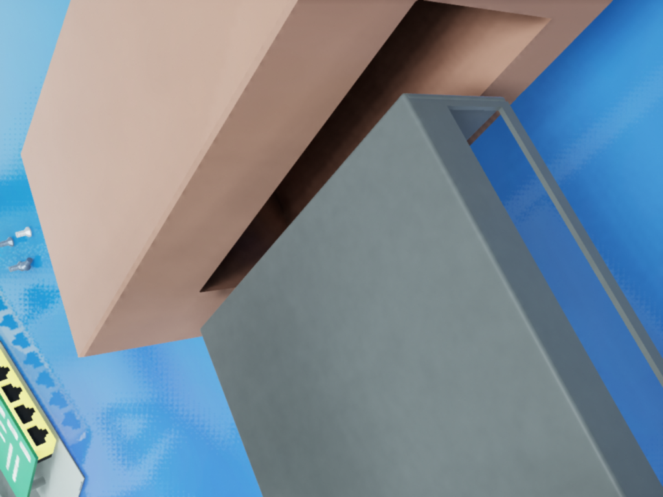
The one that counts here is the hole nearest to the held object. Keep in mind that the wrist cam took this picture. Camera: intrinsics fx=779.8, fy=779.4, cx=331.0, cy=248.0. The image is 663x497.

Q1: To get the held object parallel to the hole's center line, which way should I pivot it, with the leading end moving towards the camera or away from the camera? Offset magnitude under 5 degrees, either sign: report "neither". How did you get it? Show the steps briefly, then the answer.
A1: If it were straight, the held object would be seen about 67° from end-on
It's seen about 68° from end-on
Its back end leans 68 - 67 = 1° away from the camera, so its leading end points towards the camera
So: neither

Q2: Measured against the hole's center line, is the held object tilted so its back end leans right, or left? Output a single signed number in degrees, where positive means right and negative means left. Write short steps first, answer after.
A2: Leading end at (331, 227)
30 mm back along its center line: (406, 387)
If it were straight, that would be at (403, 388)
The difference has a component of 2.7 px right
At about 6.36 px/mm, that's 2.7 / 6.36 = 0.4 mm
Its back end leans asin(0.4 / 30) = 1° that way, so its leading end points left
So: 1

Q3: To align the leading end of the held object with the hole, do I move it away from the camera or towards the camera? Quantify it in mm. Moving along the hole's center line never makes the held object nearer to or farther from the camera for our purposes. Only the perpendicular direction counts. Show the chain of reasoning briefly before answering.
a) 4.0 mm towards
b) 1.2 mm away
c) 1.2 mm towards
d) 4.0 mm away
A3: Leading end at (331, 227), hole at (350, 175)
Gap along the axis ≈ 5.6 mm
Pushed straight in, it lands at (319, 200)
Its miss has a component of 10.2 px away from the camera
Scale that way ≈ 2.54 px/mm
Offset = 10.2 / 2.54 = 4.0 mm
So: a

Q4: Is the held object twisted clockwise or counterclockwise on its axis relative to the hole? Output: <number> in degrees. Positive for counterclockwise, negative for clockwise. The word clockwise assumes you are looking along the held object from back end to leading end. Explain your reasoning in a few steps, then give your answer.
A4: Across its leading end, its midline runs from (280, 233) to (376, 223)
Matched to the hole, that would run from (280, 233) to (377, 222)
So it's rolled about 1° clockwise
So: -1

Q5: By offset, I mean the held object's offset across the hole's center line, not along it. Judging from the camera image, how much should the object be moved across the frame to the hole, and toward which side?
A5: 6.7 mm toward the right

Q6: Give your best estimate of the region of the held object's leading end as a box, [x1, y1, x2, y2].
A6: [198, 91, 504, 329]

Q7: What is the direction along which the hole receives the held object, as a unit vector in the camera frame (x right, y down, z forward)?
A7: [-0.38, -0.85, 0.37]

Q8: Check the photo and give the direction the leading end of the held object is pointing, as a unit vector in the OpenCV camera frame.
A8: [-0.39, -0.85, 0.35]
